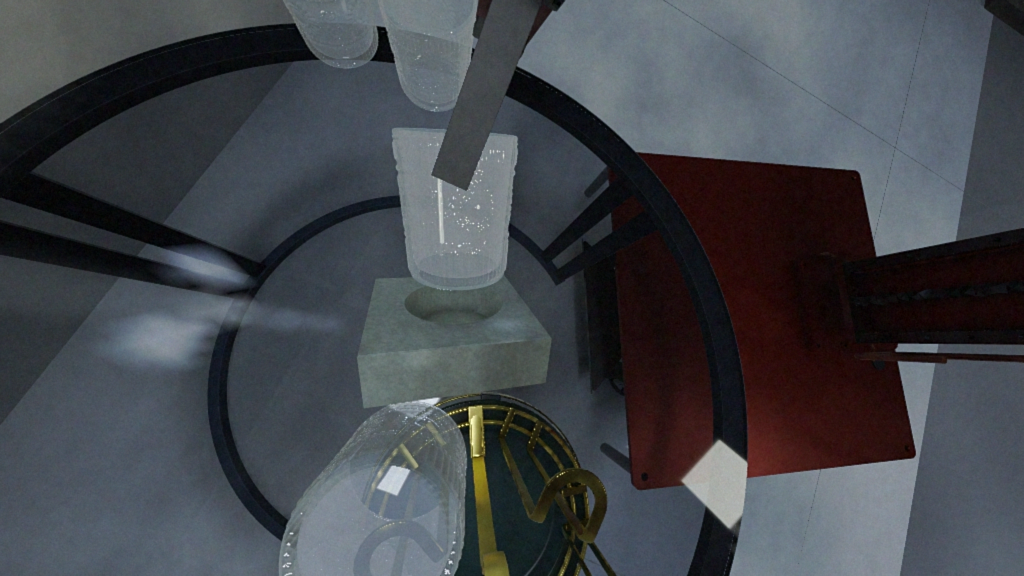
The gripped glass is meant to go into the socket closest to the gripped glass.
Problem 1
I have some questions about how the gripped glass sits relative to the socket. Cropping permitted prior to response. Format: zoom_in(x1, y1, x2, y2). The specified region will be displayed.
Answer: zoom_in(330, 130, 530, 330)
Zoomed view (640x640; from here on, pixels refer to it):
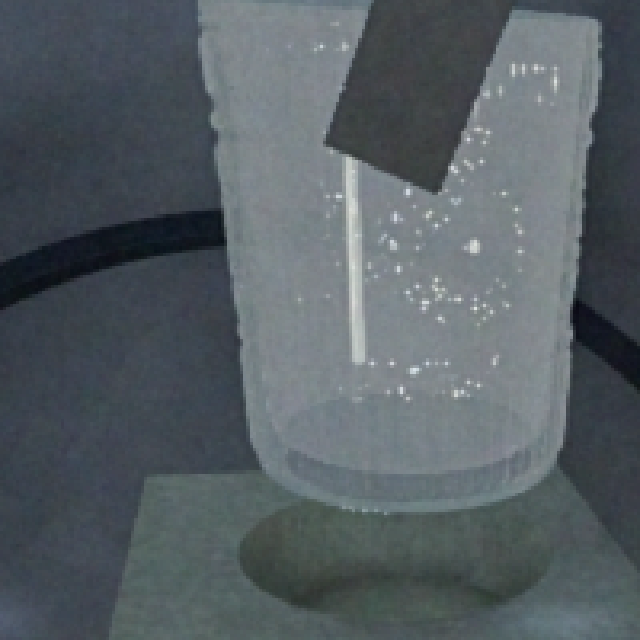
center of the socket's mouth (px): [400, 545]
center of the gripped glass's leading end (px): [410, 457]
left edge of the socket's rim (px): [239, 545]
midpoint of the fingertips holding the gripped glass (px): [386, 141]
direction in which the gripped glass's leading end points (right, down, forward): [-0.06, 0.92, 0.39]
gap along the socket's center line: 0.0209 m
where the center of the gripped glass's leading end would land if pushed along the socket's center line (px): [410, 538]

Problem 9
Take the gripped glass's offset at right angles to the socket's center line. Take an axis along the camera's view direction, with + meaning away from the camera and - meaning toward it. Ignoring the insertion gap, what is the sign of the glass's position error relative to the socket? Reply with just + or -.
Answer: +

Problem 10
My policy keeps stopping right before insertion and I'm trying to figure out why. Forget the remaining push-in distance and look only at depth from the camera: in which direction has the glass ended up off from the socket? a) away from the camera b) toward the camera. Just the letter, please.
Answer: a

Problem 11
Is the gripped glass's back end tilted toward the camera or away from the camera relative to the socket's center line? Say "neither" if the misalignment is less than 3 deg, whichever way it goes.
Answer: neither
